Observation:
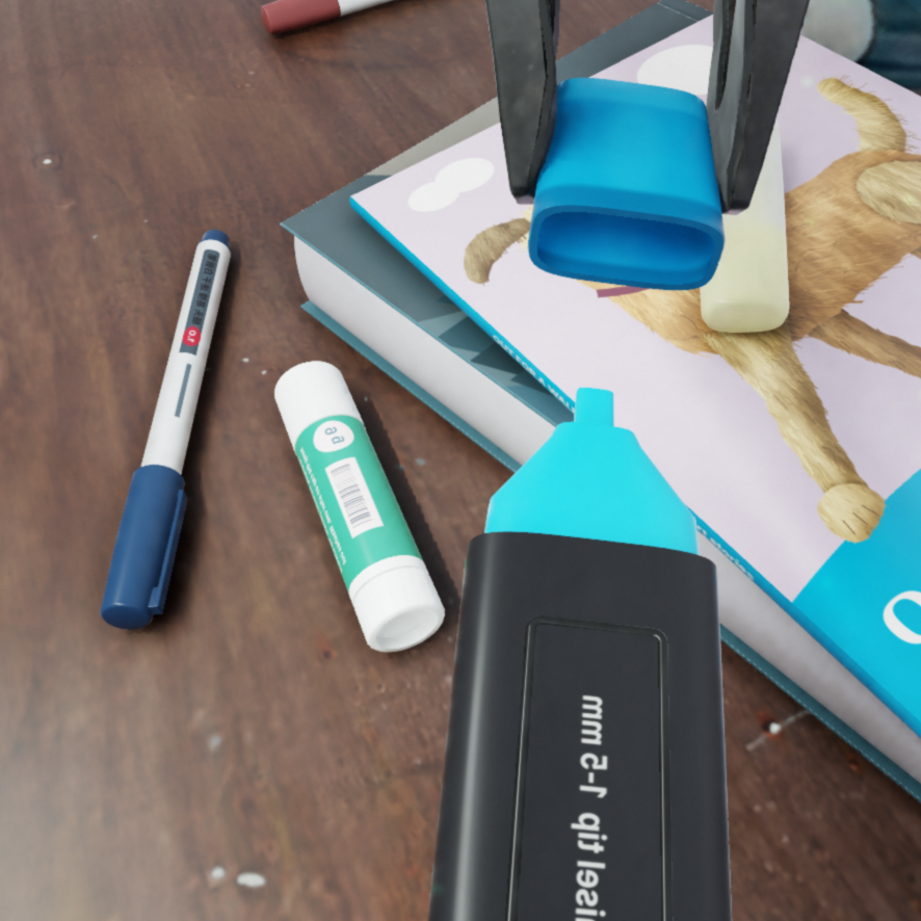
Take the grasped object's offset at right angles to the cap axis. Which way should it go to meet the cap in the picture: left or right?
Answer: Right

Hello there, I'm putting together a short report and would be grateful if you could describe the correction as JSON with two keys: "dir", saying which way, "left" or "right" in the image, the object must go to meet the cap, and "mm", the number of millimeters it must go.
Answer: {"dir": "right", "mm": 3.4}

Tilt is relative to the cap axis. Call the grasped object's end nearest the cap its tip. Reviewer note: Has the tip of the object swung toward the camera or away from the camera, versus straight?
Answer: The tip has swung 2.3° toward the camera.

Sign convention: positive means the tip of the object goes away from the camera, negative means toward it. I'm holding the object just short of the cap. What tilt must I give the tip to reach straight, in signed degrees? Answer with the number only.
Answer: 2.3

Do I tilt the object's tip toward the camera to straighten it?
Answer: No.
